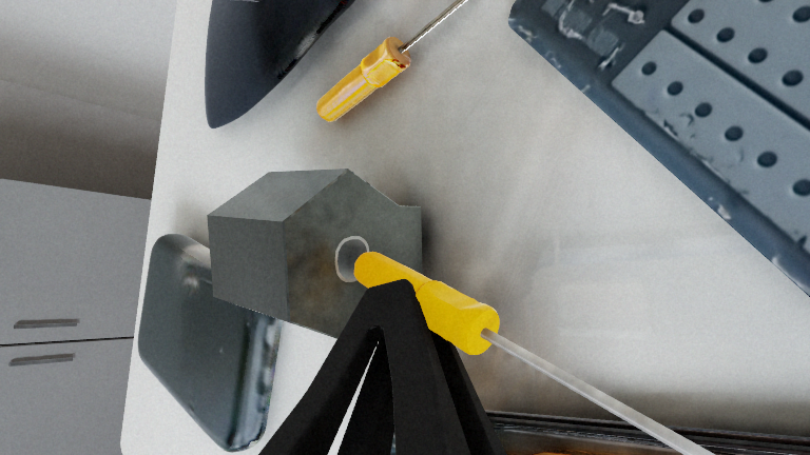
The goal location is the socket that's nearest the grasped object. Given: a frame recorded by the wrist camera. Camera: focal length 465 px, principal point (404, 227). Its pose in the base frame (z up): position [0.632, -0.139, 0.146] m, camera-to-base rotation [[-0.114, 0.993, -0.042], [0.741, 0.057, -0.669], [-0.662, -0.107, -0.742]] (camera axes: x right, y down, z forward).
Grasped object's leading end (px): (364, 265)
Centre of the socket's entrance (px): (353, 259)
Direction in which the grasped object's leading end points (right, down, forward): [-0.64, -0.27, 0.72]
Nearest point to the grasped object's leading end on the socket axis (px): (366, 261)
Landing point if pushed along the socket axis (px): (351, 263)
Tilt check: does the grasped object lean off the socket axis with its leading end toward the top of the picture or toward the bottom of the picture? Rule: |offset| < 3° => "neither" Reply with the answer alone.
Up
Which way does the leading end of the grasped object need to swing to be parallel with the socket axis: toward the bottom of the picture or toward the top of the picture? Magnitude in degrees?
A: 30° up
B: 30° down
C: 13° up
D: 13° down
D
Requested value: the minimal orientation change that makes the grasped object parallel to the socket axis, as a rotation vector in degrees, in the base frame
[-4, 0, 13]
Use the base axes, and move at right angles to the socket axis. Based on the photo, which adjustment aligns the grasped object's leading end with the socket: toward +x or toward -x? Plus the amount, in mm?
-x, 1 mm
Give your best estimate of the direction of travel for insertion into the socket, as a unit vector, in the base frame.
[0.00, -1.00, 0.00]
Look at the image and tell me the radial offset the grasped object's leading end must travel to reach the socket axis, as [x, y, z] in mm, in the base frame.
[-1.4, 0.0, -0.5]
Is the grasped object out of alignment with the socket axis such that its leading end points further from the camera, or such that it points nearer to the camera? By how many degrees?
Further, 4°
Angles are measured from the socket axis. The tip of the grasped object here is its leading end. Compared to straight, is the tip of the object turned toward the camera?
No
